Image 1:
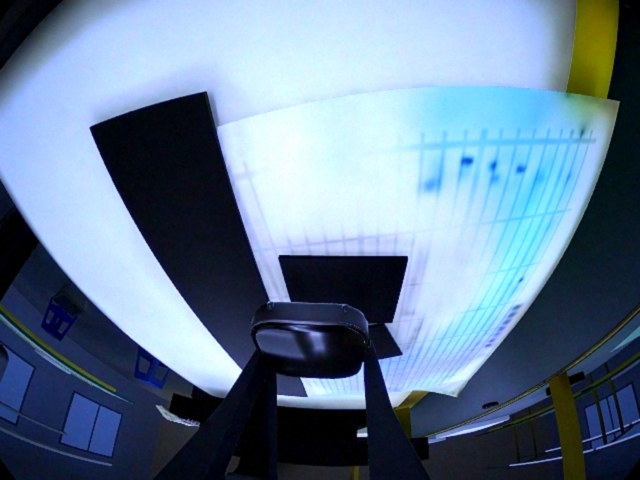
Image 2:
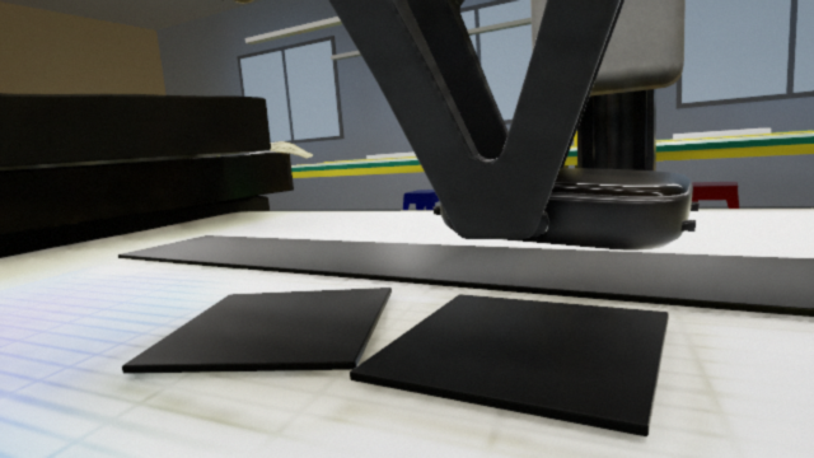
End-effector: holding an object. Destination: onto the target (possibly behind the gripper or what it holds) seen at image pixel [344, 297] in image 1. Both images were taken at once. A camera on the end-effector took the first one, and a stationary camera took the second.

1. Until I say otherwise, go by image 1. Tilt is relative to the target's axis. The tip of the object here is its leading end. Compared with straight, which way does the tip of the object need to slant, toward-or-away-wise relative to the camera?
Toward the camera
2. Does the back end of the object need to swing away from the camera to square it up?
Yes
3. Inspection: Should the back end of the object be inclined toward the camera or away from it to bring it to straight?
The back end should be inclined 3° away from the camera.
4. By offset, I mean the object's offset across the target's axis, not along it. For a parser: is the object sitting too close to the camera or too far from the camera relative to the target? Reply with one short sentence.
It is too close to the camera.
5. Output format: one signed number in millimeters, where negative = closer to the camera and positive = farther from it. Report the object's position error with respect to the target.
-5.2
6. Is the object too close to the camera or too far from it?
Too close
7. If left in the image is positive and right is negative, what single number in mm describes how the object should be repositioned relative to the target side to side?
-13.1 mm
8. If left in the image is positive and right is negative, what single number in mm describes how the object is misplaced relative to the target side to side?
+13.1 mm
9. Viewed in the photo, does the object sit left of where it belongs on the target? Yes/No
Yes
